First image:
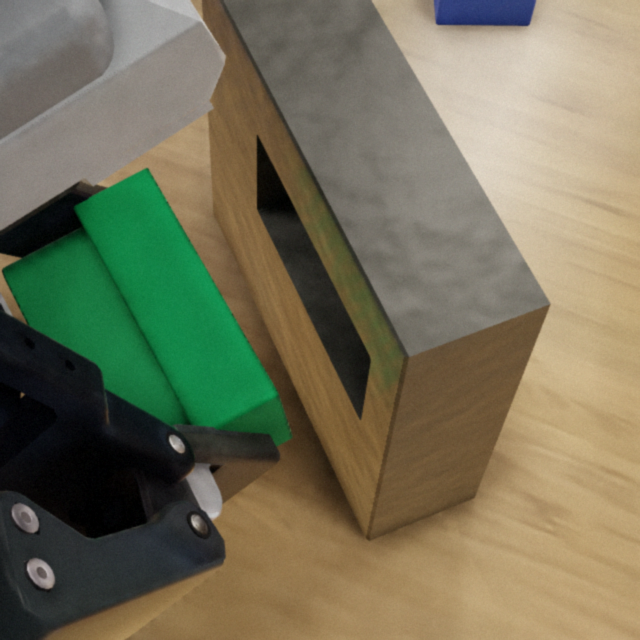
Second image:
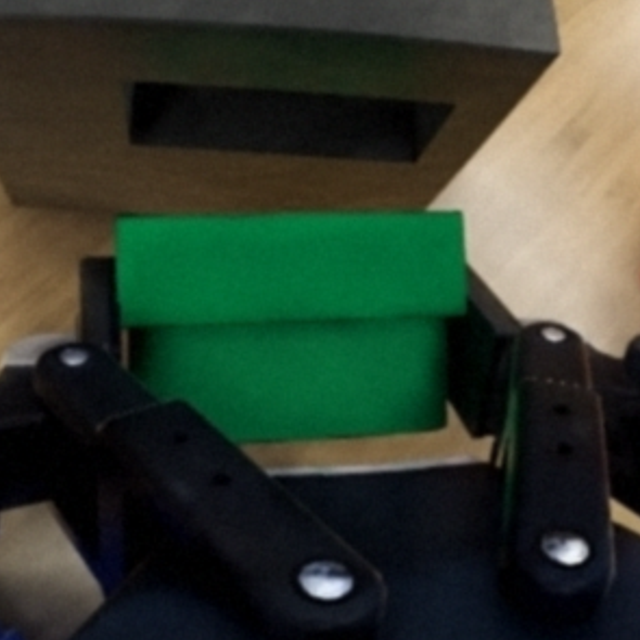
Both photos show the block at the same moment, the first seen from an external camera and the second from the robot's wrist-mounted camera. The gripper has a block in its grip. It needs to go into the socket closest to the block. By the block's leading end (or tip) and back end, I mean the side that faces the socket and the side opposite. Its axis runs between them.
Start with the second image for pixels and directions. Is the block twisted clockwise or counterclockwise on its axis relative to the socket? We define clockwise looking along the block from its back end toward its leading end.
clockwise
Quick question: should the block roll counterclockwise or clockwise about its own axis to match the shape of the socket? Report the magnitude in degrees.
counterclockwise, 3 deg
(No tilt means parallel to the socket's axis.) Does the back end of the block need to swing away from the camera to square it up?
No
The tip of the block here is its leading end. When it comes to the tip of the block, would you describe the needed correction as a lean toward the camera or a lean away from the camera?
Away
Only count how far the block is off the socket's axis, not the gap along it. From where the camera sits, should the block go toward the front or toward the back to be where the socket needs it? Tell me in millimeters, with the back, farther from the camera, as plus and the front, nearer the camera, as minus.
+2 mm
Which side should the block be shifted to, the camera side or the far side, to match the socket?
The far side, 2 mm.
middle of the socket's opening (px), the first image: (308, 277)
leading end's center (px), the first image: (220, 303)
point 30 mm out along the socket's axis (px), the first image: (187, 320)
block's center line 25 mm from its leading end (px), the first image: (122, 356)
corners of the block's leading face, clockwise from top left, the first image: (146, 165), (279, 393), (293, 438), (172, 227)
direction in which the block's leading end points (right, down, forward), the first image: [0.87, -0.48, 0.12]
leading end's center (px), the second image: (281, 225)
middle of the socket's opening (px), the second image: (283, 125)
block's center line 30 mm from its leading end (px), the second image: (286, 382)
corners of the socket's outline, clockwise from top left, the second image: (121, 80), (457, 104), (414, 164), (129, 145)
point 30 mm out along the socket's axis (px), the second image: (280, 269)
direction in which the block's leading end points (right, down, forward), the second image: [-0.02, -0.99, 0.13]
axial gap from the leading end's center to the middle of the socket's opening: 22 mm
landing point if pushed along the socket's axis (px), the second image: (283, 121)
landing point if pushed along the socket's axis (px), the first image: (308, 272)
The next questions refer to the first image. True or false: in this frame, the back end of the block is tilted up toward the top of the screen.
False
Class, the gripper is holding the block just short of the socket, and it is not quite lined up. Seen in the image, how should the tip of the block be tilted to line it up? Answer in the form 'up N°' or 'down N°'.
down 9°
